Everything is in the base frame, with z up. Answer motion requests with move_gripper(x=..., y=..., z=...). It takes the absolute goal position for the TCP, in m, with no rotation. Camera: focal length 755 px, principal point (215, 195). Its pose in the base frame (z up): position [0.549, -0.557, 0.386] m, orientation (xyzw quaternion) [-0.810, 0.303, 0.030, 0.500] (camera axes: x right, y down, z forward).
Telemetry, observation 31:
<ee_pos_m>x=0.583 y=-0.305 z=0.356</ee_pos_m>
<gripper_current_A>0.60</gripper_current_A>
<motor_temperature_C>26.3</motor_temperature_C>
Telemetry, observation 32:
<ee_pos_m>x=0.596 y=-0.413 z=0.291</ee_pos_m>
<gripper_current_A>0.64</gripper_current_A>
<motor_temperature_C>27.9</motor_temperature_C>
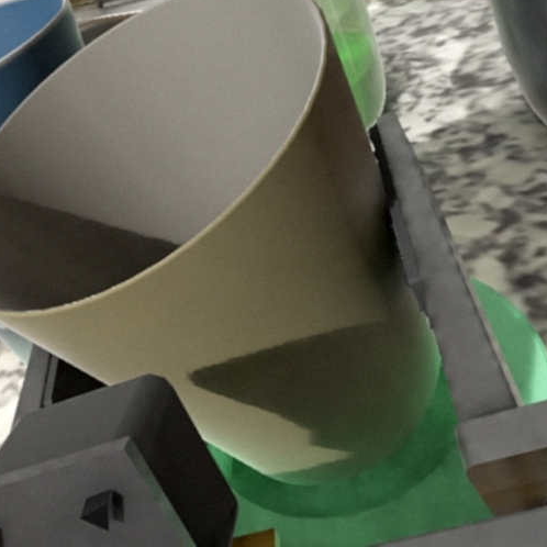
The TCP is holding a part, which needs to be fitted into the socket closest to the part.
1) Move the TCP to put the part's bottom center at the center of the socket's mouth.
move_gripper(x=0.595, y=-0.413, z=0.284)
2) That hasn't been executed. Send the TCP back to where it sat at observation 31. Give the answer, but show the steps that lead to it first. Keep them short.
Now at x=0.596 y=-0.413 z=0.291
Move by x=-0.013 y=0.108 z=0.065
x: 0.596 - 0.013 = 0.583
y: -0.413 + 0.108 = -0.305
z: 0.291 + 0.065 = 0.356
Answer: move_gripper(x=0.583, y=-0.305, z=0.356)
